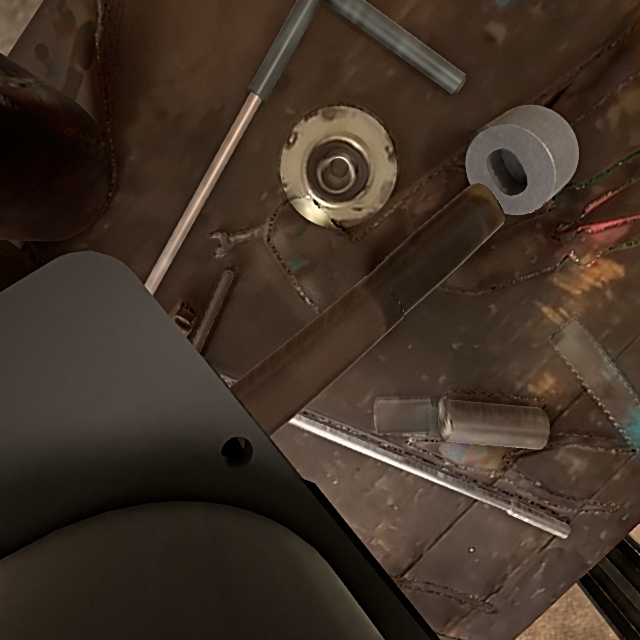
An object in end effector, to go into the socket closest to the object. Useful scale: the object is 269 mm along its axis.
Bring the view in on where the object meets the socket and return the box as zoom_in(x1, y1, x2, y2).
zoom_in(380, 70, 610, 300)
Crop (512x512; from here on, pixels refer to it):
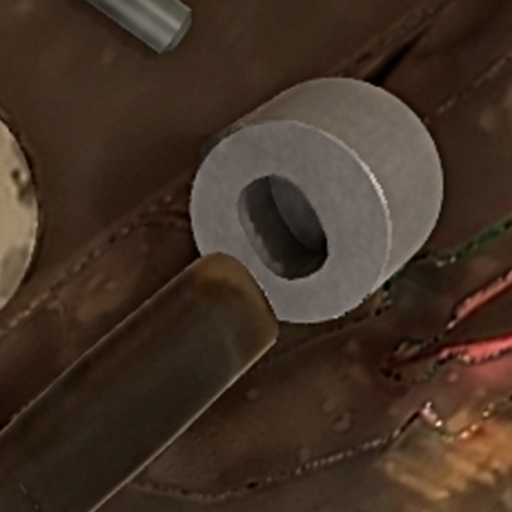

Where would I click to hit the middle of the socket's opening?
x=281, y=228

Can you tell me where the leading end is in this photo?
x=244, y=293

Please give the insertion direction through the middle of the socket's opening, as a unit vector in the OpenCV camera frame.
[0.72, -0.60, 0.34]

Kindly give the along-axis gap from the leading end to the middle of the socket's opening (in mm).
23

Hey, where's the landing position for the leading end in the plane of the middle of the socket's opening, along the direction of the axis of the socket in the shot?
x=312, y=234

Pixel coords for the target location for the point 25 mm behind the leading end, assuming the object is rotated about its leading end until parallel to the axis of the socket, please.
x=163, y=363

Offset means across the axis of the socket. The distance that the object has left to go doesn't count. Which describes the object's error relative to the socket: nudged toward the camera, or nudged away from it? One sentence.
It's nudged toward the camera.

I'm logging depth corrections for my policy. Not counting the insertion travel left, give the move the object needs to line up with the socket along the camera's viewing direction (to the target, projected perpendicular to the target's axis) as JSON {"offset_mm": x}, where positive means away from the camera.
{"offset_mm": 4}

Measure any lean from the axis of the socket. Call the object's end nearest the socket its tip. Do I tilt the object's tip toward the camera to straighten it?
No.

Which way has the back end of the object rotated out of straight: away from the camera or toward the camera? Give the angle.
Away from the camera, 5°
